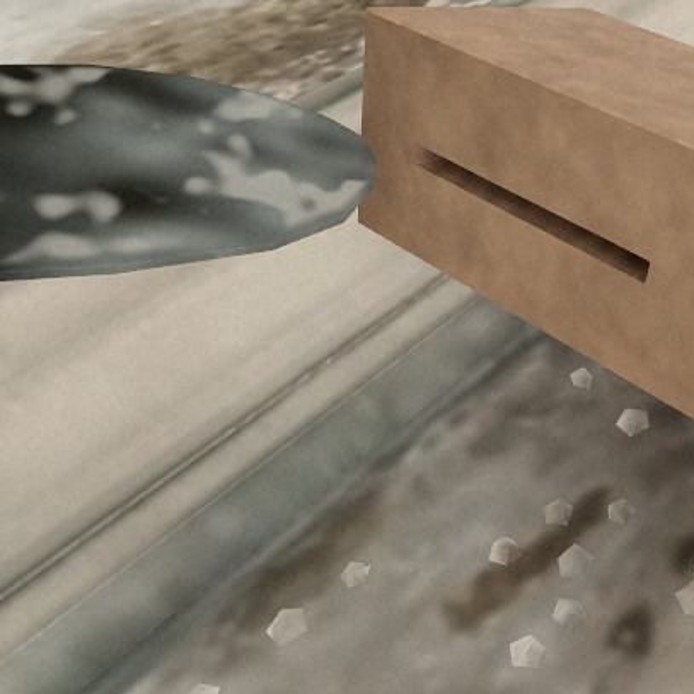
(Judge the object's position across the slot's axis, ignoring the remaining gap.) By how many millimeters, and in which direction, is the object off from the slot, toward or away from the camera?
26.3 mm away from the camera
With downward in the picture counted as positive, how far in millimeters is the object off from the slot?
-13.4 mm
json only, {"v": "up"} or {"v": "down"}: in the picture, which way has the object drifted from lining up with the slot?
{"v": "up"}
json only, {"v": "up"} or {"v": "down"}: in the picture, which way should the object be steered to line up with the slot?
{"v": "down"}
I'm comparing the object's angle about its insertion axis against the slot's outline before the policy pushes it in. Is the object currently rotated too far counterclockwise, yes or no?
No.
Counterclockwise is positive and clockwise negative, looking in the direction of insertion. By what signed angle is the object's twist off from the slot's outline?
-11.2°
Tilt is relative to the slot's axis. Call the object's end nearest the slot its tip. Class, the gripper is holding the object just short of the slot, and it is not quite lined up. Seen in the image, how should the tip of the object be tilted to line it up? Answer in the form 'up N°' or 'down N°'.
up 3.1°
